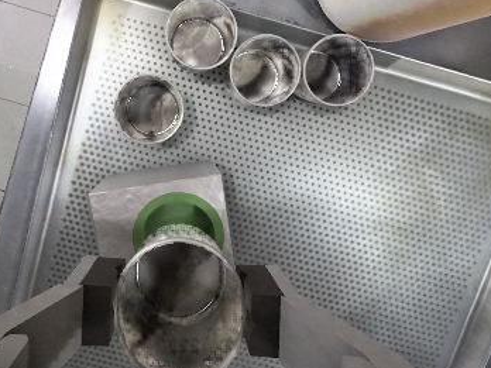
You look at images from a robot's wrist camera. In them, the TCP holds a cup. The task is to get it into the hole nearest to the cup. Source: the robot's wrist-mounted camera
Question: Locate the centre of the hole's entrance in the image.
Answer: (178, 236)
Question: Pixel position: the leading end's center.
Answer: (179, 270)
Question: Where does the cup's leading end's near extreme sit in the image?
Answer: (177, 222)
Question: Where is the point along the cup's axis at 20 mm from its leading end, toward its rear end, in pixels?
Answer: (179, 301)
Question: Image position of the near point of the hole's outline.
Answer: (176, 201)
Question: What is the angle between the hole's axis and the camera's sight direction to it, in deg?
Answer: 31°
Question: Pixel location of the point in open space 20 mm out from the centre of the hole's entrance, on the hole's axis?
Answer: (179, 261)
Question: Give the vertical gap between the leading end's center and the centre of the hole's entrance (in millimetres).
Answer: 28.7 mm
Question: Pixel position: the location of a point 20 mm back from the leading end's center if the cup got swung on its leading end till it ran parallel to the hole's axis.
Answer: (180, 314)
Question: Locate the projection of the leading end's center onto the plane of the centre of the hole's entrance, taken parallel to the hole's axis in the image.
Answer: (177, 232)
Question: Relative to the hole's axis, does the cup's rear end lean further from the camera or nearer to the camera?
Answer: nearer
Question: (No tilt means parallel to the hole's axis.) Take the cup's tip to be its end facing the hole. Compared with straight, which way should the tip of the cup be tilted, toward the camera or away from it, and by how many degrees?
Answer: Toward the camera, 12°
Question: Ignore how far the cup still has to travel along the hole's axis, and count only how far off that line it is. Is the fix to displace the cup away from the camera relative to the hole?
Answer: Yes
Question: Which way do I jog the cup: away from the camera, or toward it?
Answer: away
